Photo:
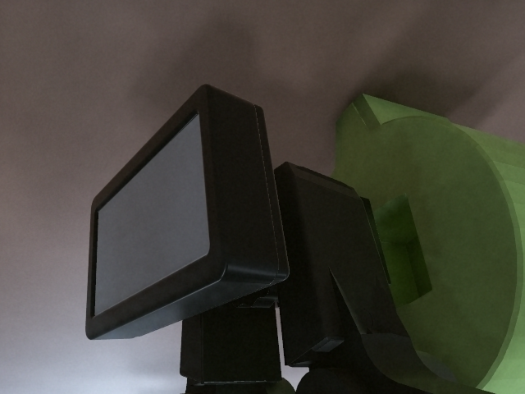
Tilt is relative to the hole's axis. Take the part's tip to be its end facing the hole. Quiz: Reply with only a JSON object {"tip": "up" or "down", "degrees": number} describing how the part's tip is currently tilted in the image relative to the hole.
{"tip": "down", "degrees": 2}
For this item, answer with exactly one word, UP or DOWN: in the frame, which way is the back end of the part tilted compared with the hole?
UP
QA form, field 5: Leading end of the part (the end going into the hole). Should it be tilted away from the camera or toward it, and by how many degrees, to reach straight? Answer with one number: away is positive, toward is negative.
-16°
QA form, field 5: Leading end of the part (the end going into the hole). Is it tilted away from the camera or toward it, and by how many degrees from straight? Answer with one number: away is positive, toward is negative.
16°
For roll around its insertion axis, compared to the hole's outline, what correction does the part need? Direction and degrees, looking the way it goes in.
Counterclockwise 2°
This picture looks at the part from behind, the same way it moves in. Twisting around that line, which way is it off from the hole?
Clockwise.
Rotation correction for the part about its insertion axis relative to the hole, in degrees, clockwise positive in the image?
-2
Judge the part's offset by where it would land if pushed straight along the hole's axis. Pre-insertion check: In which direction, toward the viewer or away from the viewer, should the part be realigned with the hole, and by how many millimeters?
Toward the viewer, 7.3 mm
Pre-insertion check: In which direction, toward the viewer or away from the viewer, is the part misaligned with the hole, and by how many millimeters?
Away from the viewer, 7.3 mm
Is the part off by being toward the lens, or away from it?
Away from the lens, 7.3 mm.
